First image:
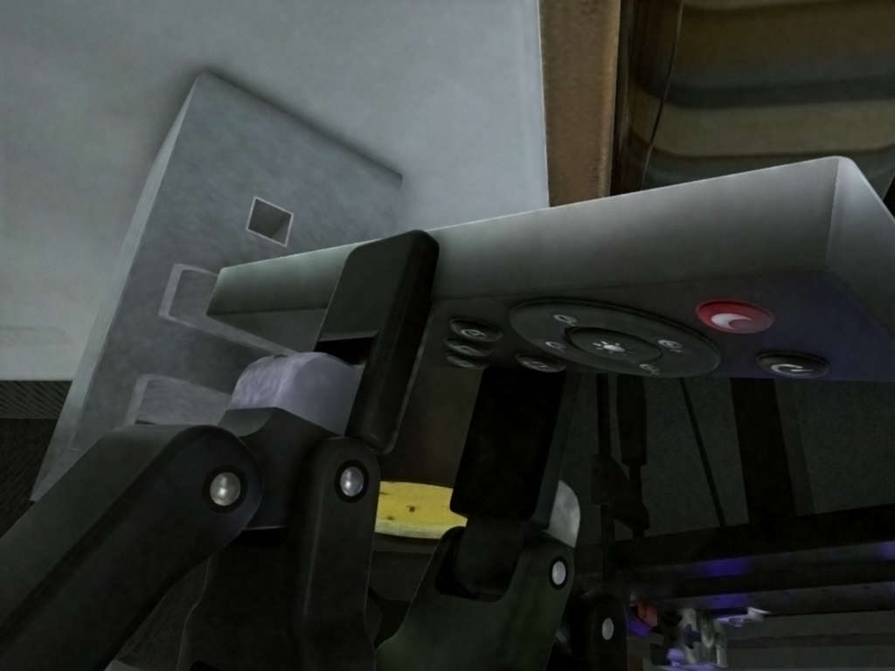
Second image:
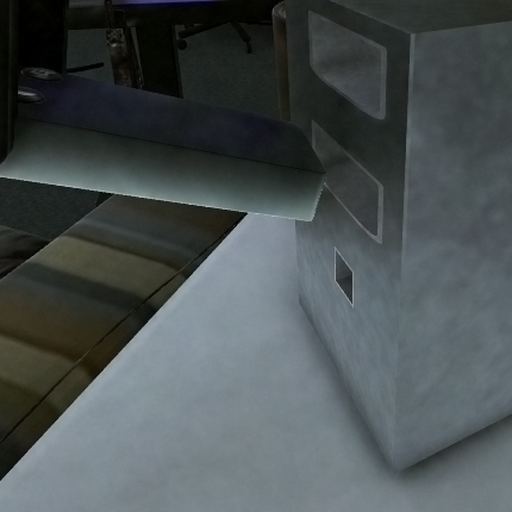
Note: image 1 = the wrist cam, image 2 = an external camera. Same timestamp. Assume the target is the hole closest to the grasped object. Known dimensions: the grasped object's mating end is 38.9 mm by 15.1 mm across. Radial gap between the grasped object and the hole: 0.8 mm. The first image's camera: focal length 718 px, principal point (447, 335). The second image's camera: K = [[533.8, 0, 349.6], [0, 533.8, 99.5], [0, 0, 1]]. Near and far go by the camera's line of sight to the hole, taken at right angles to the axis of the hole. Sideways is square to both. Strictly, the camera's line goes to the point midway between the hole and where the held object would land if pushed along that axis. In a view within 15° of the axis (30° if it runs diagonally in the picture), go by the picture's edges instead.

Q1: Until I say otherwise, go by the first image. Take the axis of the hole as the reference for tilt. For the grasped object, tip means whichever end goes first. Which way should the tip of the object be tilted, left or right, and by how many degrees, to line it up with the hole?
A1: Right, 18.2 degrees

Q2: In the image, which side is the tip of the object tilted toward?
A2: Left

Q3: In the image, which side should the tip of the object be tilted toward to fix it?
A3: Right

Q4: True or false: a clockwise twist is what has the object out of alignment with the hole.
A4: False

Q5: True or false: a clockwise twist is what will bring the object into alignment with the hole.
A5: True

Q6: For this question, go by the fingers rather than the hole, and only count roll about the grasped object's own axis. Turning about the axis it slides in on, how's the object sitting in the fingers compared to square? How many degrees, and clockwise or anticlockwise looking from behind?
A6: 6.5 degrees anticlockwise

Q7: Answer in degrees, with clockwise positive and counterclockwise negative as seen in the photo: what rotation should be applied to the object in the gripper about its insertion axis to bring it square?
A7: +6.5°

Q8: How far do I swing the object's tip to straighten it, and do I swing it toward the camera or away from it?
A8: 12.6°, toward the camera

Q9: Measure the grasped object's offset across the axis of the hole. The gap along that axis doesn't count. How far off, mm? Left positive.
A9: -5.5 mm

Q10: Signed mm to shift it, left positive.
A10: 5.5 mm
